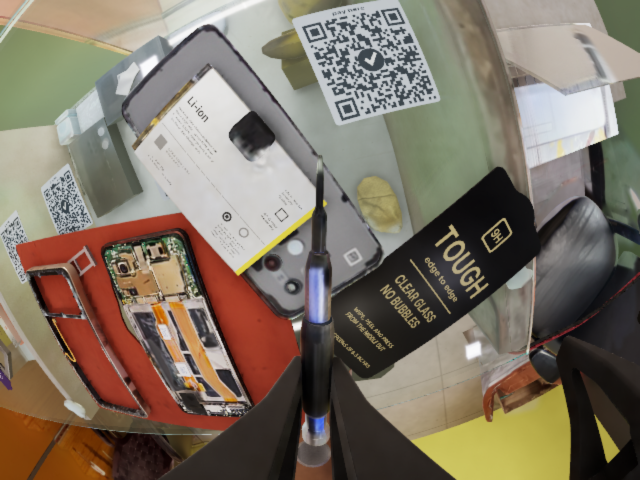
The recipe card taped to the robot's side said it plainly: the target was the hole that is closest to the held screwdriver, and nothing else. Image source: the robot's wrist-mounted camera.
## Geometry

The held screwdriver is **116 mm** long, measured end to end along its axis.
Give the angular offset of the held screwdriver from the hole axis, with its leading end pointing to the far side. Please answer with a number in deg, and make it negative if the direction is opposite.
0

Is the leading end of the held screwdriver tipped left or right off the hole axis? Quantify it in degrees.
3° left

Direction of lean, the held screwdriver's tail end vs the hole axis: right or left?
right

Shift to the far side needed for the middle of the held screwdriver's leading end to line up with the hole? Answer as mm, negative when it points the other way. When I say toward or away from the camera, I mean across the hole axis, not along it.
+6.0

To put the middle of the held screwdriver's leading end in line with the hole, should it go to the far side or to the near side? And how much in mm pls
6.0 mm to the far side
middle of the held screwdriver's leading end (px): [315, 436]
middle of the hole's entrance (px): [312, 452]
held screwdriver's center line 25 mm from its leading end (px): [316, 403]
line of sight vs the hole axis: 29°
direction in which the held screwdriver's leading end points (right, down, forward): [-0.01, 0.95, 0.32]
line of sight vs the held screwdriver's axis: 33°
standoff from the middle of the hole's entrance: 27.3 mm
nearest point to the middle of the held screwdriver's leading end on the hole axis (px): [309, 426]
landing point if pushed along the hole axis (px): [318, 461]
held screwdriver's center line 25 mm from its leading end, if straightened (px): [312, 404]
